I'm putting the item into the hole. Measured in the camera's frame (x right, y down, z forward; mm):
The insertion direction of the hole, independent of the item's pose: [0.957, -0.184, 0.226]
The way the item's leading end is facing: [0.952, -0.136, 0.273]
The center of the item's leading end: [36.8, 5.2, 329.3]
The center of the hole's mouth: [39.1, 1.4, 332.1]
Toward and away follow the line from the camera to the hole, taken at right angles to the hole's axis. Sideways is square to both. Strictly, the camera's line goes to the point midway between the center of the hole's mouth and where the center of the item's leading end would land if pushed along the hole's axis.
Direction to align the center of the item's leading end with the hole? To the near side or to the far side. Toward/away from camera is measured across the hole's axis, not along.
Far side
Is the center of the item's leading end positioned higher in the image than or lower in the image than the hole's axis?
Lower
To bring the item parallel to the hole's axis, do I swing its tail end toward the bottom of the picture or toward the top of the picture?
Down
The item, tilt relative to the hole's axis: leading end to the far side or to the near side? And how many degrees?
Far side, 3°
